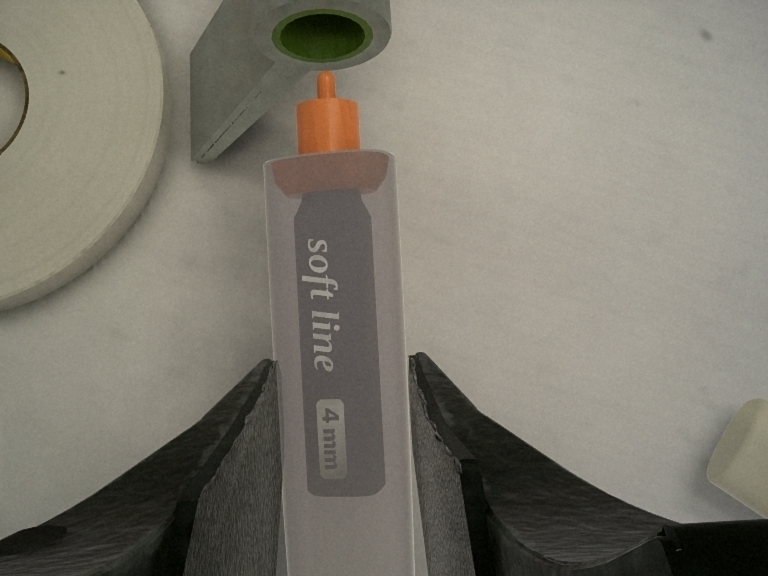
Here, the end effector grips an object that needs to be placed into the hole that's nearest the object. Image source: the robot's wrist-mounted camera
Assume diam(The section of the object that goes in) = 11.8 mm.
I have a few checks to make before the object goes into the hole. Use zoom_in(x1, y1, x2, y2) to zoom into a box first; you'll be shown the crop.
zoom_in(80, 0, 450, 370)
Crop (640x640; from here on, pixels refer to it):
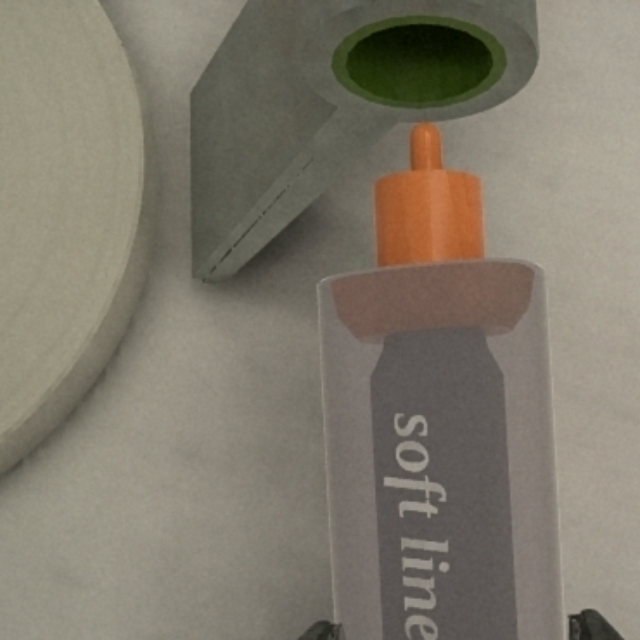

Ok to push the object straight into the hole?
No. Swing the object's rear end 10° toward the viewer, pivoting on its leading end. Then push it straight in.

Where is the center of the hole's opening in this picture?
(419, 65)

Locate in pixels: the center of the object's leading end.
(424, 123)

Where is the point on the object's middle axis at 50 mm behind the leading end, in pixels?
(448, 581)

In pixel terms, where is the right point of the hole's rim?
(493, 62)

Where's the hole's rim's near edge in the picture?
(417, 23)

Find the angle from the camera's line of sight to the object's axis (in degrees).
72°

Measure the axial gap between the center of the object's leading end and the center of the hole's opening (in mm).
6.8 mm

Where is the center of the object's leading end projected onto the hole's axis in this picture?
(422, 121)

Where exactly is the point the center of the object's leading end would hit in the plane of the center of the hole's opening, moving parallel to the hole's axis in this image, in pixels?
(421, 66)
